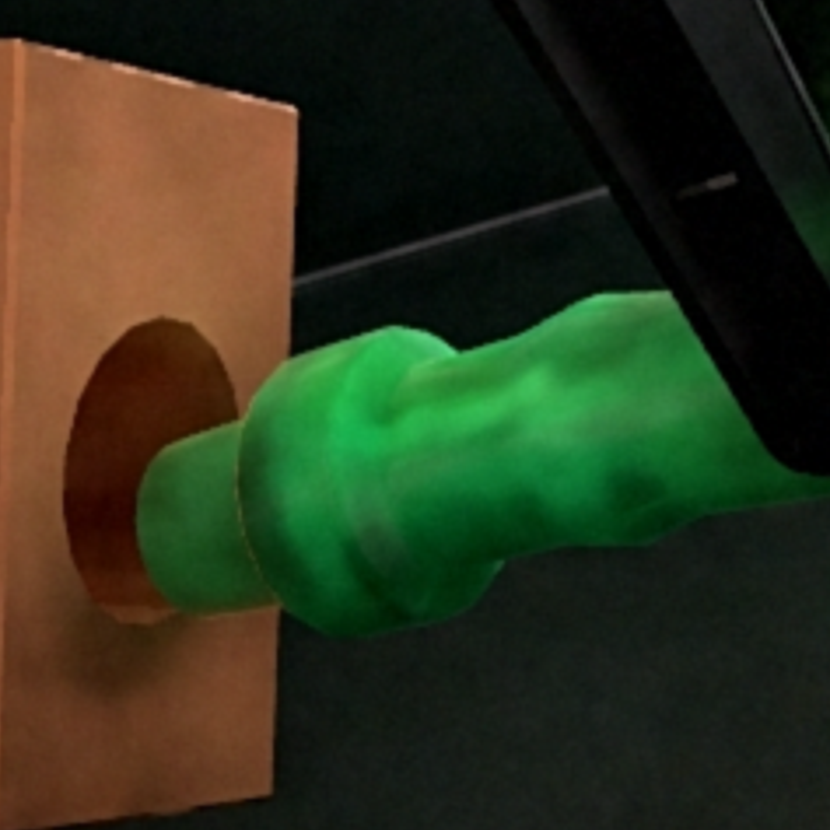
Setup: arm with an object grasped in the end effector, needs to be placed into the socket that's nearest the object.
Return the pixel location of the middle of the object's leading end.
[191, 530]
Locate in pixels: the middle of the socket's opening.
[156, 470]
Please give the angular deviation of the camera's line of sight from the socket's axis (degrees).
53
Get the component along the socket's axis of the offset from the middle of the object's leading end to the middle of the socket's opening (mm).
1
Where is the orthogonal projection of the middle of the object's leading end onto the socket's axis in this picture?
[174, 471]
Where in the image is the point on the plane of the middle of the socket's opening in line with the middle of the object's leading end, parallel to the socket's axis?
[173, 529]
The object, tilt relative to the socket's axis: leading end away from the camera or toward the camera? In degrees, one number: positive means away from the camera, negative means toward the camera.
9
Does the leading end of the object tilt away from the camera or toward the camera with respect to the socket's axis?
away
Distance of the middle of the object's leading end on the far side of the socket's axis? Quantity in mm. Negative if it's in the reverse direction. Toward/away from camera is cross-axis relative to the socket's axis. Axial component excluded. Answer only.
2
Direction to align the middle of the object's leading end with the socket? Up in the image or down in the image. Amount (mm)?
4 mm up
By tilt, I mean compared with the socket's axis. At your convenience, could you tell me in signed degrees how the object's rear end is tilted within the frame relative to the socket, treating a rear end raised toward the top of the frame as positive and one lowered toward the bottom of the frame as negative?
+14°
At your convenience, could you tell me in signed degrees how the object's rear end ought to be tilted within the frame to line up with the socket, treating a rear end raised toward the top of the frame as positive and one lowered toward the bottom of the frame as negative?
-14°
